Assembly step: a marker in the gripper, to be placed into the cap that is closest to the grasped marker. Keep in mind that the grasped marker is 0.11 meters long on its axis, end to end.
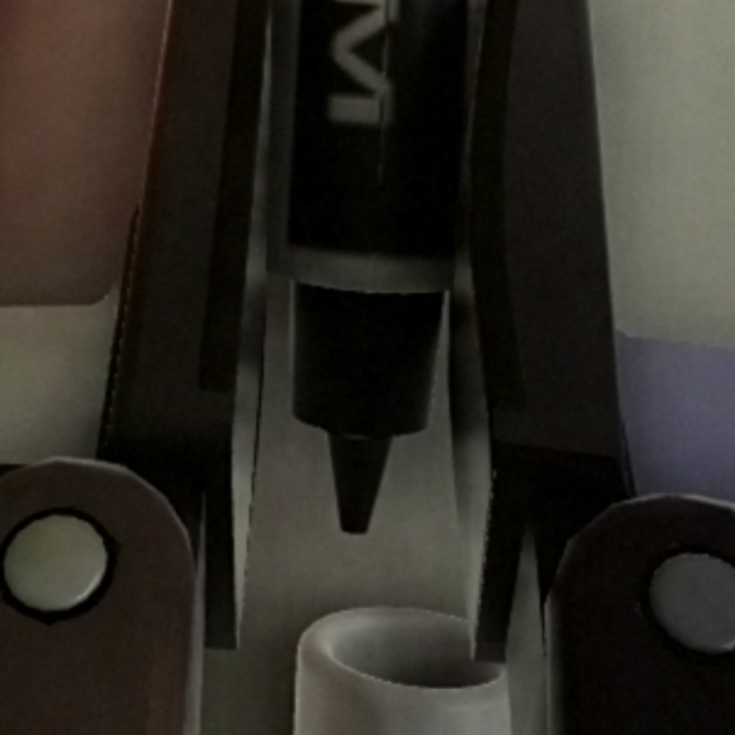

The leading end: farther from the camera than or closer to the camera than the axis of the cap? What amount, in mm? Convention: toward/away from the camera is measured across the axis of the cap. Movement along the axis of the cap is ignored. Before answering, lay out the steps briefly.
Leading end at [354, 529], cap at [416, 647]
Gap along the axis ≈ 8.2 mm
Pushed straight in, it lands at [346, 648]
Its miss has a component of 9.1 px closer to the camera
Scale that way ≈ 5.51 px/mm
Offset = 9.1 / 5.51 = 1.7 mm
Answer: 1.7 mm closer

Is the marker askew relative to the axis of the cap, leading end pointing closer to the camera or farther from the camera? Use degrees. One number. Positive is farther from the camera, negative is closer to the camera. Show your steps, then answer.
If it were straight, the marker would be seen about 73° from end-on
It's seen about 71° from end-on
Its tail end leans 73 - 71 = 2° closer to the camera, so its leading end points farther from the camera
Answer: 2

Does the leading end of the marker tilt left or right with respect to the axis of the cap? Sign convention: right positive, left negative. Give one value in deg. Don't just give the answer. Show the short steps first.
Leading end at [354, 529]
30 mm back along its center line: [377, 100]
If it were straight, that would be at [384, 99]
The difference has a component of 5.9 px left
At about 14.31 px/mm, that's 5.9 / 14.31 = 0.4 mm
Its tail end leans asin(0.4 / 30) = 1° that way, so its leading end points right
Answer: 1
